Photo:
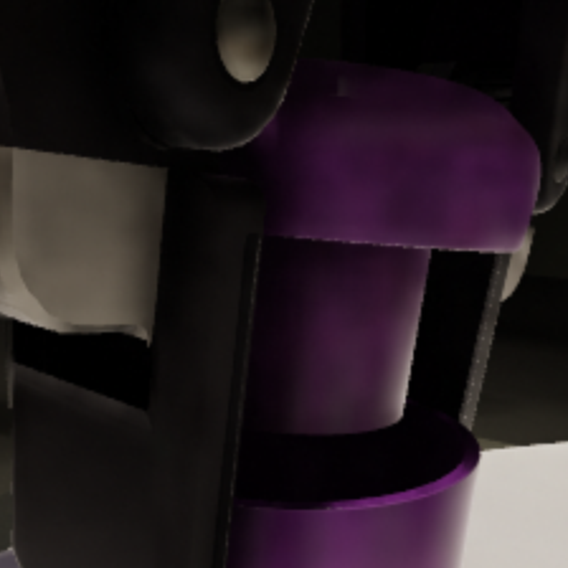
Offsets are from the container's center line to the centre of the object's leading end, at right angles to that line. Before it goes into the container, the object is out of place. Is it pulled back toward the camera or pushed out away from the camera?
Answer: Pushed out
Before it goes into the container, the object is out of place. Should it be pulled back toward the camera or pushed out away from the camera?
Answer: Pulled back
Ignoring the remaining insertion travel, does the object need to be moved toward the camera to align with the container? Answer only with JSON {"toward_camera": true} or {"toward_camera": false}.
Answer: {"toward_camera": true}
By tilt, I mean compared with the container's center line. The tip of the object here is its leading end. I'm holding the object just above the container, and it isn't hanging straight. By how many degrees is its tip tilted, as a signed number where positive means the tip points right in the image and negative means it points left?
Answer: -4°
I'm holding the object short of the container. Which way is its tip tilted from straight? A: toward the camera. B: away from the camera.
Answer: A
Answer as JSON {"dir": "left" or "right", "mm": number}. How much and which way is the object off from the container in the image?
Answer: {"dir": "left", "mm": 1}
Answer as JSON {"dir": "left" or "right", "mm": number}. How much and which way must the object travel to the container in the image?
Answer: {"dir": "right", "mm": 1}
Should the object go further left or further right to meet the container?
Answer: right
